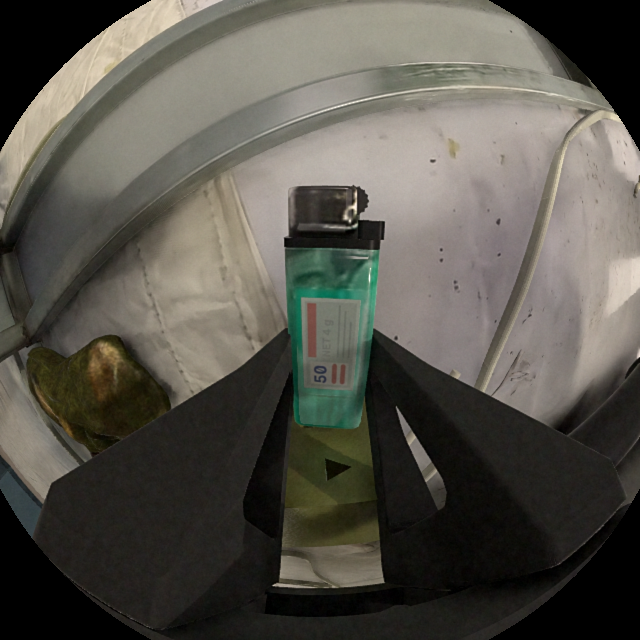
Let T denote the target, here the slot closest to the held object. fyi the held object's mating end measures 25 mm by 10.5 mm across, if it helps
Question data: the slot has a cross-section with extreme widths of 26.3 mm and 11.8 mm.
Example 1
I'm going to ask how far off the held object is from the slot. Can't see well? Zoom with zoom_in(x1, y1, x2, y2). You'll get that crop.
zoom_in(90, 100, 440, 450)
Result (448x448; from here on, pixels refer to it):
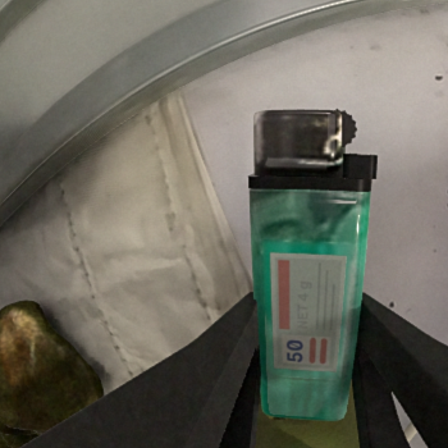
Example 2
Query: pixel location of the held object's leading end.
(304, 407)
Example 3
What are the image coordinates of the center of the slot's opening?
(306, 405)
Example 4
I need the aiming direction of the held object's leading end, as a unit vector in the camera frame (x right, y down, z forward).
[0.00, 0.91, 0.41]
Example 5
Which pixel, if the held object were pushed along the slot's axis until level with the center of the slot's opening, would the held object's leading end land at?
(305, 418)
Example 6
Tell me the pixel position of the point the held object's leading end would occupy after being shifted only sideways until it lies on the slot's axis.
(305, 394)
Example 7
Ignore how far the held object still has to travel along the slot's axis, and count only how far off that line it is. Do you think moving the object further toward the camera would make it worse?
Yes
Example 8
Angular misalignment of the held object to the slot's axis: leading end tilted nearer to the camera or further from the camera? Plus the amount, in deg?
Further, 6°
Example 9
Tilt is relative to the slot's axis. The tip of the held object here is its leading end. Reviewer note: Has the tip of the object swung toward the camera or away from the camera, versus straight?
The tip has swung 6° away from the camera.
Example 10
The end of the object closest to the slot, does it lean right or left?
It leans left.
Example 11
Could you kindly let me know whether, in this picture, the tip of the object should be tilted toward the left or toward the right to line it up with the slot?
The tip should be tilted toward the right.
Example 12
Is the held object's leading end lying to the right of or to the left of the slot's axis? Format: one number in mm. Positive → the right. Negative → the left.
-0.8
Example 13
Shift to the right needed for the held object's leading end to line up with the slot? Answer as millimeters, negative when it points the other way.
0.8
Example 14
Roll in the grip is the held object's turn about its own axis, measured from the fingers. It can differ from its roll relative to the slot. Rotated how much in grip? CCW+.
-7°
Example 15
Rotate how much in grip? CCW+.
+7°
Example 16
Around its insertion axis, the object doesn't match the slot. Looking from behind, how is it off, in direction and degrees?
Clockwise by 8°
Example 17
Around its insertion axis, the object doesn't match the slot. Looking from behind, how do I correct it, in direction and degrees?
Counter-clockwise by 8°
